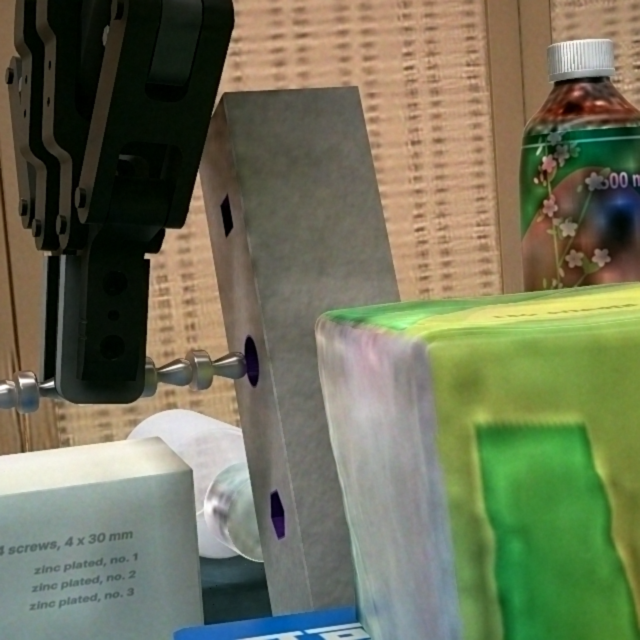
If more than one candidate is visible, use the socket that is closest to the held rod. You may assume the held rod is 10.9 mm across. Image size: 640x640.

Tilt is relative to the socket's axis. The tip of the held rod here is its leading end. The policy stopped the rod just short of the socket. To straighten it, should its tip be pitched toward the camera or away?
Its tip should be pitched toward the camera.
